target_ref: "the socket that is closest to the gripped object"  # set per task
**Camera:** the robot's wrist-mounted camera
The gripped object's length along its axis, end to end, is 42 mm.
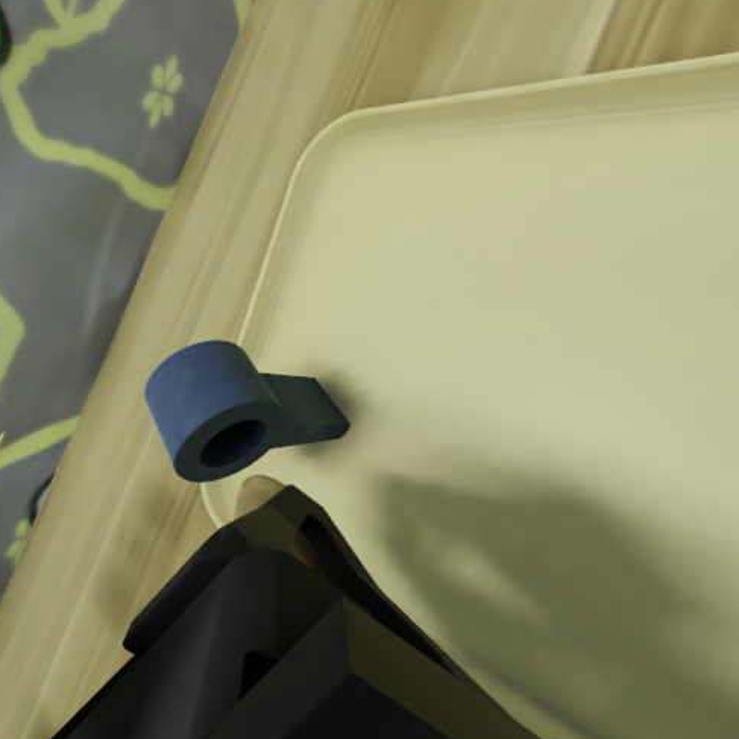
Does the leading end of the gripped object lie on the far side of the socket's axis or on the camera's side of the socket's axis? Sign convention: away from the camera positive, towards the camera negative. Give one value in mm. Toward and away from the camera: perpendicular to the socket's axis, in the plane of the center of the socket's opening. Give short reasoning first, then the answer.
Leading end at [249, 478], socket at [233, 443]
Gap along the axis ≈ 16.6 mm
Pushed straight in, it lands at [228, 438]
Its miss has a component of 6.8 px towards the camera
Scale that way ≈ 1.52 px/mm
Offset = 6.8 / 1.52 = 4.5 mm
Final answer: -4.5

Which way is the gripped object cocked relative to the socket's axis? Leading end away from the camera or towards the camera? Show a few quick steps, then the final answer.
If it were straight, the gripped object would be seen about 64° from end-on
It's seen about 68° from end-on
Its tail end leans 68 - 64 = 4° away from the camera, so its leading end points towards the camera
Final answer: Towards

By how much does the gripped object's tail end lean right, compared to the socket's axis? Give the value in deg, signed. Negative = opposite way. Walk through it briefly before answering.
Leading end at [249, 478]
10 mm back along its center line: [262, 505]
If it were straight, that would be at [263, 504]
The difference has a component of 1.0 px left
At about 3.42 px/mm, that's 1.0 / 3.42 = 0.3 mm
Its tail end leans asin(0.3 / 10) = 2° that way, so its leading end points right
Final answer: -2

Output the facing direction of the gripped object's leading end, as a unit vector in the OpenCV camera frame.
[-0.51, -0.69, 0.51]

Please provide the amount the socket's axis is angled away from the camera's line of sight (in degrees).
59°

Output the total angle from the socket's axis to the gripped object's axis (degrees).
5°
